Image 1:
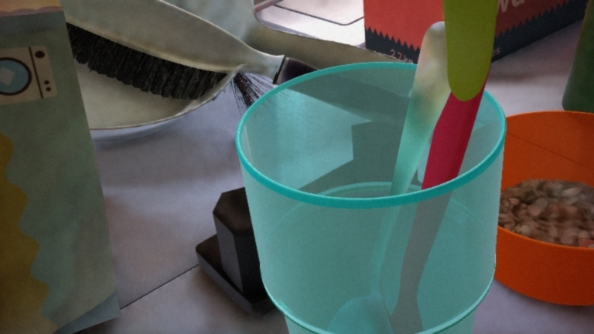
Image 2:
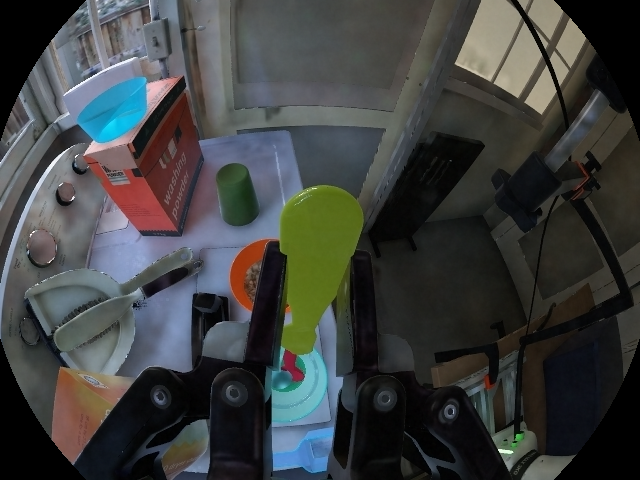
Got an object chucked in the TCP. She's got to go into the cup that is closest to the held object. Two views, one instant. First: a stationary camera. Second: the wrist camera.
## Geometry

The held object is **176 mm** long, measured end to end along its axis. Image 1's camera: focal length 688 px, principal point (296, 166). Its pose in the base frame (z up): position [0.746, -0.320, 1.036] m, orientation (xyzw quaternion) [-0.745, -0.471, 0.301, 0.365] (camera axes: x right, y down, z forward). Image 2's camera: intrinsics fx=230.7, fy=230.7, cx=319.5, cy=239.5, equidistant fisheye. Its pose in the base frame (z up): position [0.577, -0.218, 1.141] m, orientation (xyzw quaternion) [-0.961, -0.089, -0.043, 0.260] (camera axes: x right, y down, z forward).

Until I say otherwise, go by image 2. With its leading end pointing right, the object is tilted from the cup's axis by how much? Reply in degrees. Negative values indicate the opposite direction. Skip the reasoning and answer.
0
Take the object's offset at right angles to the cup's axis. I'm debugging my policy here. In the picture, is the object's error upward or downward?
Upward
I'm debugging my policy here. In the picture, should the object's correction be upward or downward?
Downward
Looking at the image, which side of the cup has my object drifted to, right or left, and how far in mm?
Right, 17 mm
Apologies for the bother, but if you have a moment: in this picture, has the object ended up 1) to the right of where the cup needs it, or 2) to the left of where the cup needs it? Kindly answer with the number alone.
1
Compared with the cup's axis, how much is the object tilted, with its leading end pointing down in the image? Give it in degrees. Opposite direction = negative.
10
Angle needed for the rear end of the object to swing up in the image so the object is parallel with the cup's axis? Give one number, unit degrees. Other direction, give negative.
-10
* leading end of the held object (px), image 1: (459, 100)
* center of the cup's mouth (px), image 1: (367, 120)
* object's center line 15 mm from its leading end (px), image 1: (467, 54)
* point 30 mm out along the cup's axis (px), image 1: (362, 33)
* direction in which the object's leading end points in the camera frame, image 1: [-0.05, 0.88, 0.48]
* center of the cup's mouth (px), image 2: (279, 378)
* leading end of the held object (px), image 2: (299, 354)
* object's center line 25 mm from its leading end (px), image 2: (301, 348)
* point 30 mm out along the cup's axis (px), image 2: (278, 381)
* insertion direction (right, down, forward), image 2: [-0.13, 0.49, 0.86]
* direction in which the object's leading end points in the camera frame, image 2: [-0.13, 0.64, 0.76]
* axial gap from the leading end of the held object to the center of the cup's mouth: 6 mm
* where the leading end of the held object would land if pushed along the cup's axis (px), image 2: (299, 354)
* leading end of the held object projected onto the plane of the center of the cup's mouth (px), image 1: (459, 116)
